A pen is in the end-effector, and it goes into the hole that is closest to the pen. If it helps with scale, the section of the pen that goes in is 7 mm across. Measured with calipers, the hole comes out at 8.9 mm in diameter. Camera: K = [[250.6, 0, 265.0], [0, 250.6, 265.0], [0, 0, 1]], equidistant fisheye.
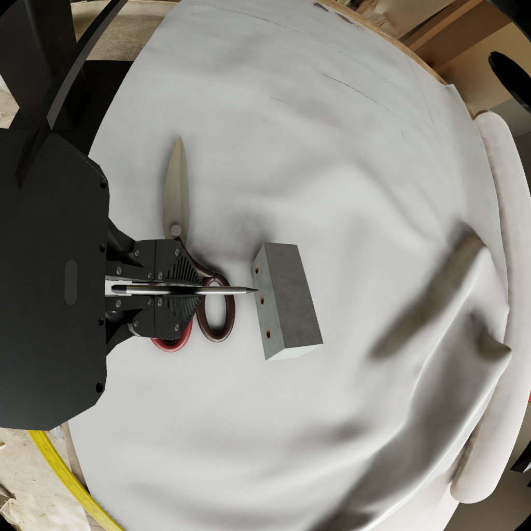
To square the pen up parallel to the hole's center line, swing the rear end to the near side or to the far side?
Far side

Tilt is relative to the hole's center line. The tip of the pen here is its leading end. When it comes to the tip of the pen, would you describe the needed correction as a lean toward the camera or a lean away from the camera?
Toward

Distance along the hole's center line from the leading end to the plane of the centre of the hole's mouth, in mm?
1.8 mm

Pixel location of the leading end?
[258, 290]

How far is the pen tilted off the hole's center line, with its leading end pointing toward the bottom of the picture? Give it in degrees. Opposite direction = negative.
-1

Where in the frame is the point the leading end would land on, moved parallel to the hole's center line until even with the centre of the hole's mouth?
[260, 290]

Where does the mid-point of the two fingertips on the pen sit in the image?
[187, 290]

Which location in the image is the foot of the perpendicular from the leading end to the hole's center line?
[260, 299]

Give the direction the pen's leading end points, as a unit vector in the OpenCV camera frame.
[0.90, 0.03, 0.44]

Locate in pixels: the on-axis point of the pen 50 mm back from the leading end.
[206, 290]

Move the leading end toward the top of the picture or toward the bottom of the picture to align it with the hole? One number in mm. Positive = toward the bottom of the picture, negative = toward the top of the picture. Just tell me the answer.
8.8

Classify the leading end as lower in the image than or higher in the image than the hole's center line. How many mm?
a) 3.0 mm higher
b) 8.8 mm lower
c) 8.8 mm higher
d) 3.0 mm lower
c

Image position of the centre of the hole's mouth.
[262, 299]

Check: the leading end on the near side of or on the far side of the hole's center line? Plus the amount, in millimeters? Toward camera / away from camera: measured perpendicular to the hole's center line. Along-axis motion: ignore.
Hard to tell from this view: somewhere between 2.0 mm to the near side and 9.0 mm to the far side. A closer look or another angle would help.

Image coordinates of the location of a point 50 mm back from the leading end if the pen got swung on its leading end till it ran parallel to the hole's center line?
[205, 289]
